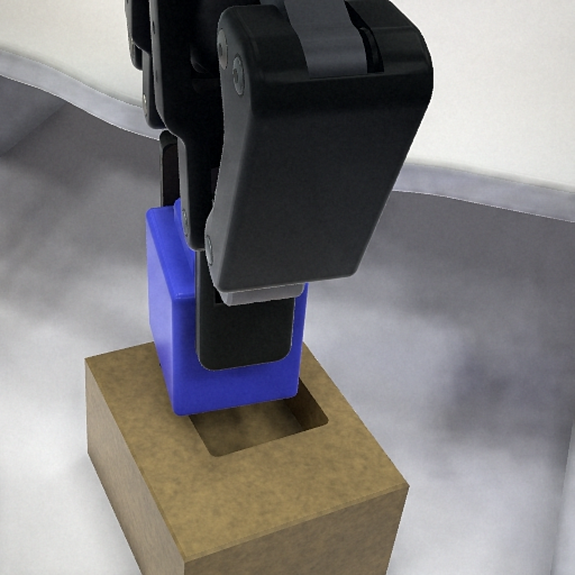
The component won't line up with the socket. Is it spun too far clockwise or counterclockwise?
It's spun 10° too far clockwise.
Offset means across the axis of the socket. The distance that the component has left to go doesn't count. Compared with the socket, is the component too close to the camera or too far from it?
Too far
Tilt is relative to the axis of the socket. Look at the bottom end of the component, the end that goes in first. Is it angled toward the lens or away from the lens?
away
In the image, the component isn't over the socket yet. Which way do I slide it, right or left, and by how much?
Right, 6.3 mm
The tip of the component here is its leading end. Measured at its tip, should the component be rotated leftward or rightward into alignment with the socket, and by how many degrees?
Leftward, 2°
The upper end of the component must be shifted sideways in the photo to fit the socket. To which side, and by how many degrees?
Right, 2°
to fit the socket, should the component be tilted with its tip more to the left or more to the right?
left
